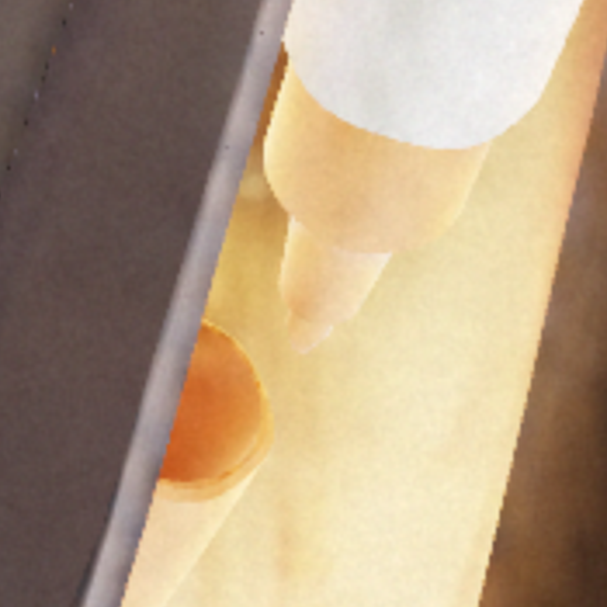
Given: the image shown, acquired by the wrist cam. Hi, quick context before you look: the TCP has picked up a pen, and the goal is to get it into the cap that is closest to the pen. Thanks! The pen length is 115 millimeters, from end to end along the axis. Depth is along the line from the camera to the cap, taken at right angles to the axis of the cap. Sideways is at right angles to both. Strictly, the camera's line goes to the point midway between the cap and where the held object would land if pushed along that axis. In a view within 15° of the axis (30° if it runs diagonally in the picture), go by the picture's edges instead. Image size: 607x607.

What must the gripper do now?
Swing the pen's rear end 8 degrees right and 6 degrees farther from the camera, pivoting on its leading end. Move the pen 4.7 mm left and 3.6 mm closer to the camera. Then slide it straight in.
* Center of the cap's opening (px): (165, 393)
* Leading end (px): (300, 345)
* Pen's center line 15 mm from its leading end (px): (366, 168)
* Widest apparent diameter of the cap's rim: 204 px
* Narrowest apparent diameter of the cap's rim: 159 px
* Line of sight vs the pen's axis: 37 degrees
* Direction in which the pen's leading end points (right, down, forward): [-0.27, 0.68, 0.69]
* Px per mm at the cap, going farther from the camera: 14.8
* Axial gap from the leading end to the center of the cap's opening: 4.7 mm
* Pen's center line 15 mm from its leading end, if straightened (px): (415, 168)
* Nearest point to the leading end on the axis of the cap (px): (196, 341)
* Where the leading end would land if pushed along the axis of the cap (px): (268, 395)
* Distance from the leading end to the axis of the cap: 5.9 mm
